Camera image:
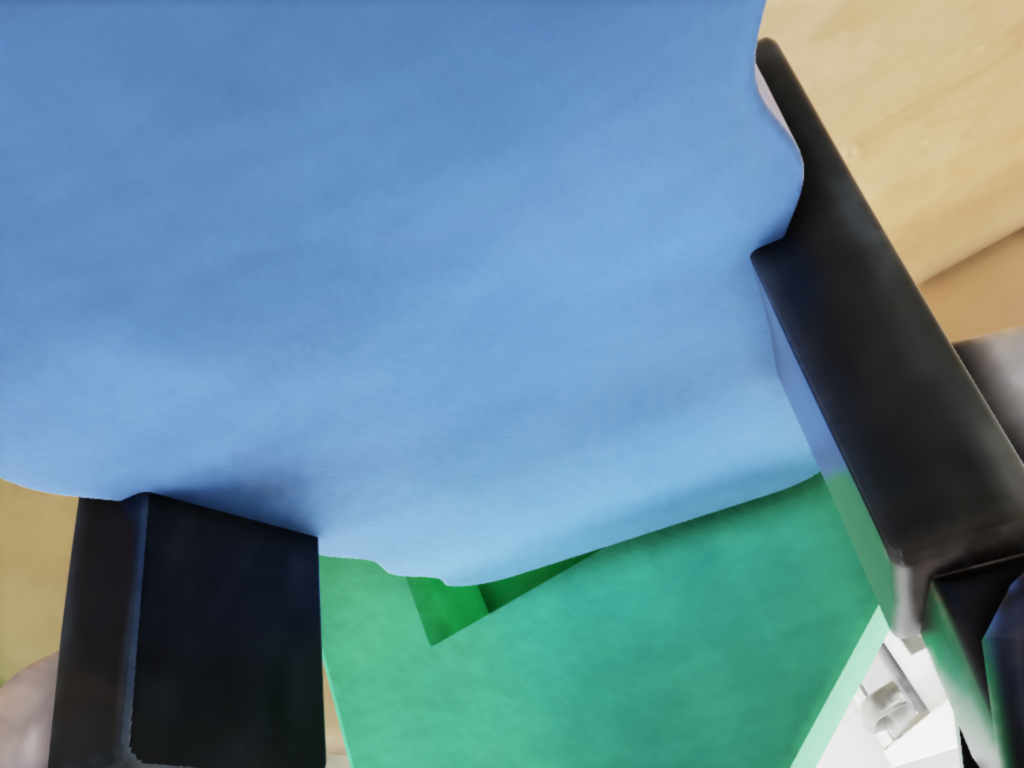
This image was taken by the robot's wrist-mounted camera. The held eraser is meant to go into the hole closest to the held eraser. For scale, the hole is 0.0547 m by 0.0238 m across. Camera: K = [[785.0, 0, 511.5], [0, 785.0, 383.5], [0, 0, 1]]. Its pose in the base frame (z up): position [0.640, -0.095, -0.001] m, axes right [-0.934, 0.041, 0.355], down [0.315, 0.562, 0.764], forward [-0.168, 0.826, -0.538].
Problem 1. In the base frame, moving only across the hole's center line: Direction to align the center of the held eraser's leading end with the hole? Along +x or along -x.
+x
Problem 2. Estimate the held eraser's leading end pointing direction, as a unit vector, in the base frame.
[-0.39, 0.92, -0.09]
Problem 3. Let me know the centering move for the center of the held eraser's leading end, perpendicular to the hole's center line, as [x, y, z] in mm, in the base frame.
[9.5, 3.8, -2.7]
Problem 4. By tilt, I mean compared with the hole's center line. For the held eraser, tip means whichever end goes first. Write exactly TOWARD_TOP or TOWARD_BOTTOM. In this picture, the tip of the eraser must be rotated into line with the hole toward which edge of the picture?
TOWARD_BOTTOM
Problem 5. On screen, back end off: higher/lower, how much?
Lower, 5.0°
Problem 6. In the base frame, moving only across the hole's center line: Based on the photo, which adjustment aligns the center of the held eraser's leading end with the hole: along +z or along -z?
-z
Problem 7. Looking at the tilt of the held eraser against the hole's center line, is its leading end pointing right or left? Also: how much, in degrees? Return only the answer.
0.8 deg left
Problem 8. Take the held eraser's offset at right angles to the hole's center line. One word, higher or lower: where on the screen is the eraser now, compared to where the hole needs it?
higher
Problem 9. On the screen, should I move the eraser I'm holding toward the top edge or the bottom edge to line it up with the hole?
bottom
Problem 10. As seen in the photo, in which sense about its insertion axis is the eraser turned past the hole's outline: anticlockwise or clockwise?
clockwise
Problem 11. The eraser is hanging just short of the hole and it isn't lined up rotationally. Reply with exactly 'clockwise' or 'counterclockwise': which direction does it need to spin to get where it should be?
counterclockwise
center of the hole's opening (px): (554, 488)
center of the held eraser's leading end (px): (615, 462)
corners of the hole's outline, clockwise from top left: (382, 511), (674, 335), (759, 459), (429, 648)
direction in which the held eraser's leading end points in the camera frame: [0.37, 0.33, 0.87]
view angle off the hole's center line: 26.5 deg
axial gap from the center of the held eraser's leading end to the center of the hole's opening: 3.4 mm
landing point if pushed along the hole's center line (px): (621, 470)
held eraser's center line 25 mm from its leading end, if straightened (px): (556, 393)
